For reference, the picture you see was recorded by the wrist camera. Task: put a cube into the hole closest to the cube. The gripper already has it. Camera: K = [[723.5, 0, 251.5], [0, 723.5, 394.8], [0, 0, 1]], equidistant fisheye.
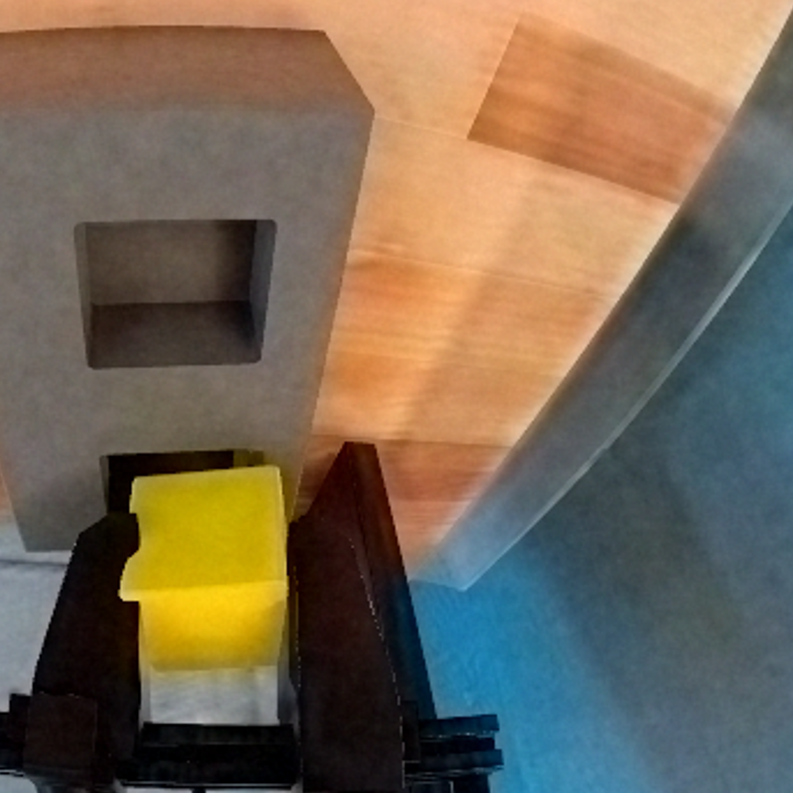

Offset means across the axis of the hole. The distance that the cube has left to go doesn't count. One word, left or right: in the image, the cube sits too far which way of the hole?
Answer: right
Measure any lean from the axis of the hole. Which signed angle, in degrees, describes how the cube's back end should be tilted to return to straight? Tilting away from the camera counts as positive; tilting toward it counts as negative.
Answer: +7°
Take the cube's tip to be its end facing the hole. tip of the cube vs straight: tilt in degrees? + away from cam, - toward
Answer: +7°
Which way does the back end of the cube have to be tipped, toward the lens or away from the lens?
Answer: Away from the lens
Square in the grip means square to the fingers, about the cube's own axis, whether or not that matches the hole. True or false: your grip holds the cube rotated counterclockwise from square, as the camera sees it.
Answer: True
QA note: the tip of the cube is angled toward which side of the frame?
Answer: Right
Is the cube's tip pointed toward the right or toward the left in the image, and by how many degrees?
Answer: Toward the right, 6°
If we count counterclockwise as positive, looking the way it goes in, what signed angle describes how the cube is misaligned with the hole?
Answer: 10°
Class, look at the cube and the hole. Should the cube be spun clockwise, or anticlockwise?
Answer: clockwise
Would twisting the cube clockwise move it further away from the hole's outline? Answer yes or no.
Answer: No
